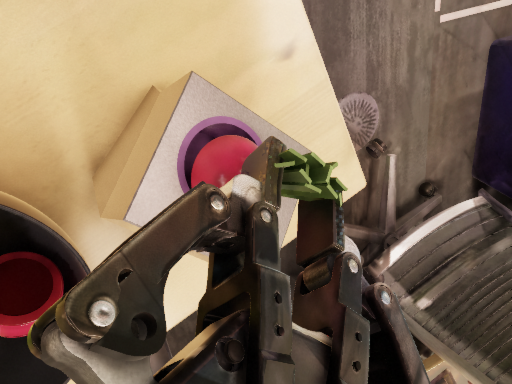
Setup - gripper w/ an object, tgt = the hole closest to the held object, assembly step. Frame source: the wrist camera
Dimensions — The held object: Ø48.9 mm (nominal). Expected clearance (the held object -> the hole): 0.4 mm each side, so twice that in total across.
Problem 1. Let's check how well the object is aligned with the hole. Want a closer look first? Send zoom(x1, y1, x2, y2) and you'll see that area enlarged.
zoom(100, 10, 390, 300)
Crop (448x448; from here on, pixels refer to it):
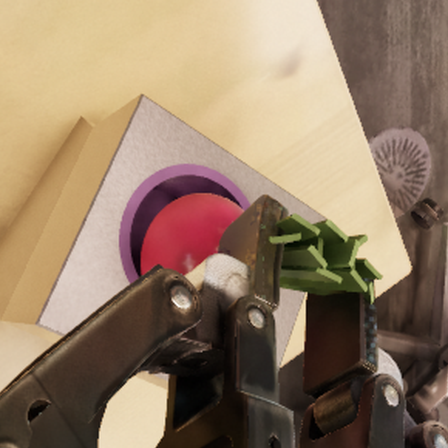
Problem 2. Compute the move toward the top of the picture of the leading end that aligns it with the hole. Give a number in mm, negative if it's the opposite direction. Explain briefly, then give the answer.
Leading end at (205, 263), hole at (195, 244)
Gap along the axis ≈ 5.3 mm
Pushed straight in, it lands at (197, 264)
Its miss has a component of 19.8 px toward the bottom of the picture
Scale that way ≈ 2.8 px/mm
Offset = 19.8 / 2.8 = 7.1 mm
=> 7.1
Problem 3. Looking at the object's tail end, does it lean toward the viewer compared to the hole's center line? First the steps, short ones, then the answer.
Leading end at (205, 263)
50 mm back along its center line: (287, 256)
If it were straight, that would be at (292, 253)
The difference has a component of 5.5 px toward the viewer
At about 2.82 px/mm, that's 5.5 / 2.82 = 2.0 mm
Its tail end leans asin(2.0 / 50) = 2° that way, so its leading end points away from the viewer
=> yes
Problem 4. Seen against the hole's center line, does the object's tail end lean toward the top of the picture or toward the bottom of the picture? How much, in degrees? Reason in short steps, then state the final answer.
Leading end at (205, 263)
50 mm back along its center line: (287, 256)
If it were straight, that would be at (292, 253)
The difference has a component of 1.8 px toward the bottom of the picture
At about 3.54 px/mm, that's 1.8 / 3.54 = 0.5 mm
Its tail end leans asin(0.5 / 50) = 1° that way, so its leading end points toward the top of the picture
=> down, 1 degree
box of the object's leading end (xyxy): [139, 194, 263, 332]
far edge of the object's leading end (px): (263, 254)
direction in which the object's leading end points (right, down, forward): [-0.51, 0.01, 0.86]
